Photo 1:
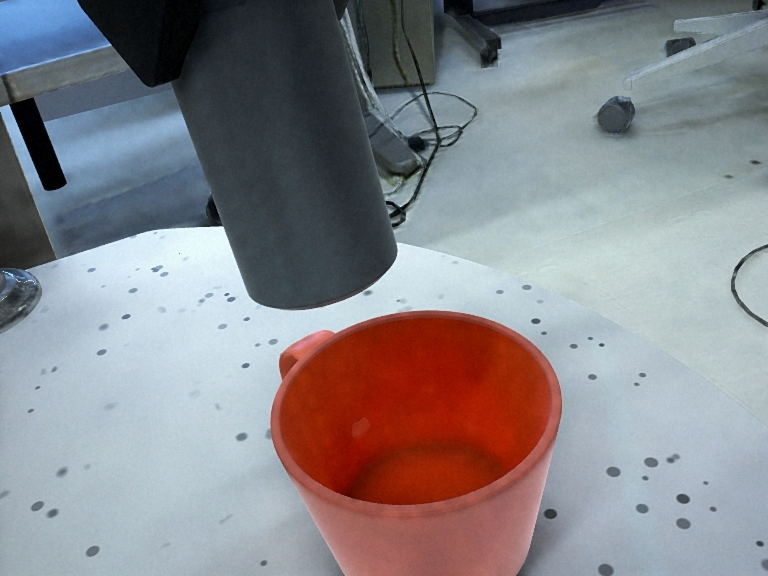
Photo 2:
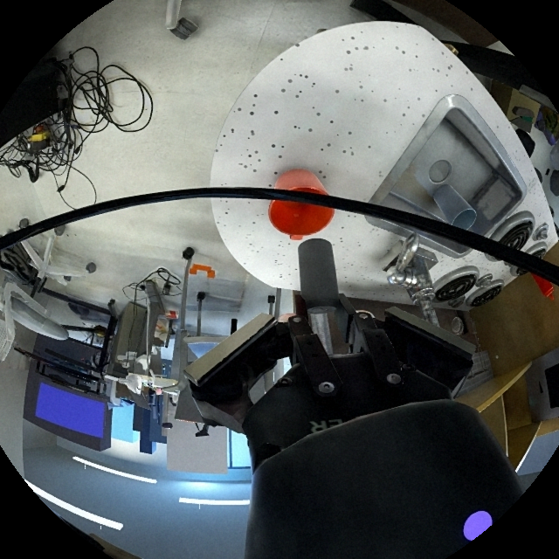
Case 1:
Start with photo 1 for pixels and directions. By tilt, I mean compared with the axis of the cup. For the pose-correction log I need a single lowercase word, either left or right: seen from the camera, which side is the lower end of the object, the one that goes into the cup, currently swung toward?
right
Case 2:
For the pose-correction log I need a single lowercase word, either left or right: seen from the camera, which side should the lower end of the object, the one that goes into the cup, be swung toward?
left
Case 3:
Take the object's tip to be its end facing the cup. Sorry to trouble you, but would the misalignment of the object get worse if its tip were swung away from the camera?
No
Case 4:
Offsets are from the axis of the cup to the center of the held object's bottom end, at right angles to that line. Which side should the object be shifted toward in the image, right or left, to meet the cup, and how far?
Right, 12.6 mm
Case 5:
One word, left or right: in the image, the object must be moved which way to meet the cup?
right
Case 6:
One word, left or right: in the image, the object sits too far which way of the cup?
left
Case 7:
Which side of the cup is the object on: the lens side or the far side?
the far side
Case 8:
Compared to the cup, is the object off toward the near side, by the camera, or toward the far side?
Toward the far side, 3.3 mm.
